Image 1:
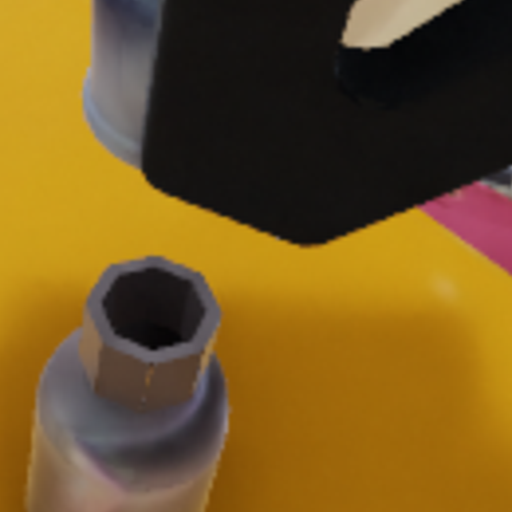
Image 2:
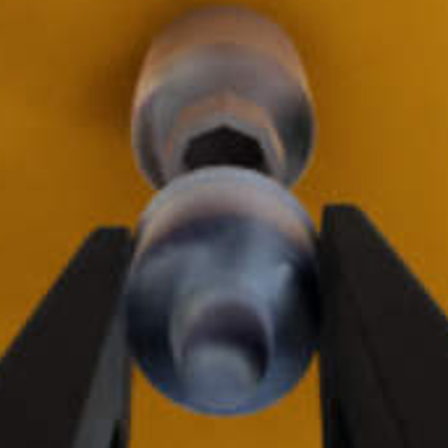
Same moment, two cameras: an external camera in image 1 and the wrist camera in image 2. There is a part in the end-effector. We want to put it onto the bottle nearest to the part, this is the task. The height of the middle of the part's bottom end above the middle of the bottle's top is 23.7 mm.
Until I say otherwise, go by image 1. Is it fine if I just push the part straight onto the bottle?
No. Swing the part's back end 2.6° to the right, pivoting on its leading end. Then slide it straight on.

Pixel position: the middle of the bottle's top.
(153, 306)

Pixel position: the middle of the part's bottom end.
(193, 107)

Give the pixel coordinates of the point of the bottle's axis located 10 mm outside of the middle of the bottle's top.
(167, 233)

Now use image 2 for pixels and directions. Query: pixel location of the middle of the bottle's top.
(223, 171)

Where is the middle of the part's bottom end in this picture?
(227, 262)

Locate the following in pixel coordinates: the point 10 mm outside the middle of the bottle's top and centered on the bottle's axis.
(223, 204)

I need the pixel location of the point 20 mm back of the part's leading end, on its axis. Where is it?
(224, 359)

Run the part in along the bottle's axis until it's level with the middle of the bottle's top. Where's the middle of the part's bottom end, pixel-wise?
(227, 175)

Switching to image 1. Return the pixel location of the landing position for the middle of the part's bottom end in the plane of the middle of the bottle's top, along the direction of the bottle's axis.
(157, 303)
